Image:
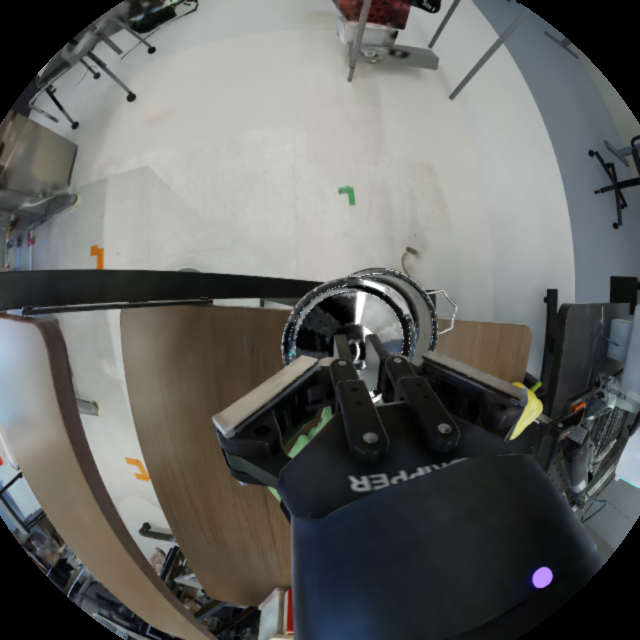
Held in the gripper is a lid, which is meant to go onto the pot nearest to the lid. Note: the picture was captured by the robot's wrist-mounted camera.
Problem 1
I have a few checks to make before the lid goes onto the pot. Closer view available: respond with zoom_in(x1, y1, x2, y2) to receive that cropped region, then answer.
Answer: zoom_in(150, 140, 510, 500)
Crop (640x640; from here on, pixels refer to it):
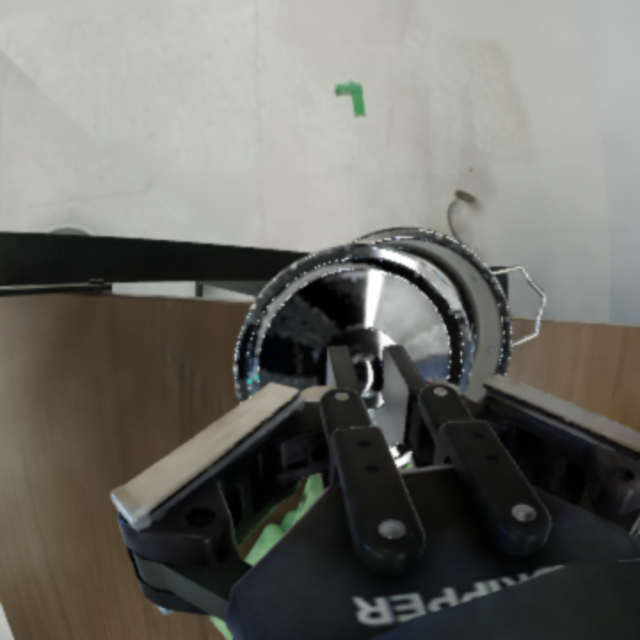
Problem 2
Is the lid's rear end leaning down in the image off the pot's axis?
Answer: Yes
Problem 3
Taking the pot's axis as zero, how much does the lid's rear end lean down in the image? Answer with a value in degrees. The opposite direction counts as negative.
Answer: 3
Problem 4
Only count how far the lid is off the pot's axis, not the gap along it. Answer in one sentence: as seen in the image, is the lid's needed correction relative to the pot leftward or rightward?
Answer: Its needed correction is rightward.
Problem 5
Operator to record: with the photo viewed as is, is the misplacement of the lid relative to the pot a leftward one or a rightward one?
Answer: Leftward
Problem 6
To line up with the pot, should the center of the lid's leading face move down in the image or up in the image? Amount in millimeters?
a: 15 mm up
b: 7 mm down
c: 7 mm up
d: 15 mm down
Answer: c
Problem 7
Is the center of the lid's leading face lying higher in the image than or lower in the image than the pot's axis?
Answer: Lower
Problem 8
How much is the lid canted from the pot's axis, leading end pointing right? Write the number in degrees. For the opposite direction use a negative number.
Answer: -3
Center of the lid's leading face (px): x=358, y=368
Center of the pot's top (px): x=408, y=347
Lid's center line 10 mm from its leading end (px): x=363, y=375
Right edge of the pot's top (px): x=513, y=344
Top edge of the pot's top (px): x=410, y=226
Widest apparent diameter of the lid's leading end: 207 px
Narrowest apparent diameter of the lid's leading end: 193 px
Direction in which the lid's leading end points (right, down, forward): [-0.09, -0.18, 0.98]
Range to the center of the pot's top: 19.3 cm
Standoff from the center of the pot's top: 5 mm
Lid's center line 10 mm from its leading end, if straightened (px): x=362, y=374
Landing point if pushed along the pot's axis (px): x=356, y=365
